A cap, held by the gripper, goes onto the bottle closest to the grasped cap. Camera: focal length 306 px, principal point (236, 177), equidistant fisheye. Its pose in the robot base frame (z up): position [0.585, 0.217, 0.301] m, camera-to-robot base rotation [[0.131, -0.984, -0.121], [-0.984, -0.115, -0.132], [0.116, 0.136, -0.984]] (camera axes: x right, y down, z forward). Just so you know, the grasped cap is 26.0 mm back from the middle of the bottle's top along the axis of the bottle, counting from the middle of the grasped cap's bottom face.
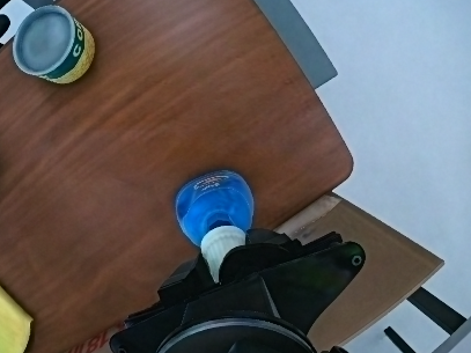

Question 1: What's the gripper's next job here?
Swing the cap's back end 3.6 degrees left and 24.7 degrees closer to the camera, pivoting on its leading end. Shift the cap 2.9 mm farther from the camera. Then push it straight on.
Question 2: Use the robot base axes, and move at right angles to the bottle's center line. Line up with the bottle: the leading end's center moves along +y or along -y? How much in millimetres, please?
-y, 1.0 mm
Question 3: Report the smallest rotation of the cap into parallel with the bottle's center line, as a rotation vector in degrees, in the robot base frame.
[-12, 22, 0]
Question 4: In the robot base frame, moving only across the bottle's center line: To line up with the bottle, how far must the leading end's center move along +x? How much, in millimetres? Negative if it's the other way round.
-2.8
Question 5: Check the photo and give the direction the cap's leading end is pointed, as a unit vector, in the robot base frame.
[0.37, 0.19, -0.91]
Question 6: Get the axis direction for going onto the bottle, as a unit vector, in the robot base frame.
[0.00, 0.00, -1.00]
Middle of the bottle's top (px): (221, 232)
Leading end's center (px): (223, 242)
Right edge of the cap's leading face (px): (245, 236)
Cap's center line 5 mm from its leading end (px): (225, 248)
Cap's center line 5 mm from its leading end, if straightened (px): (224, 245)
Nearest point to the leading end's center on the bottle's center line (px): (224, 247)
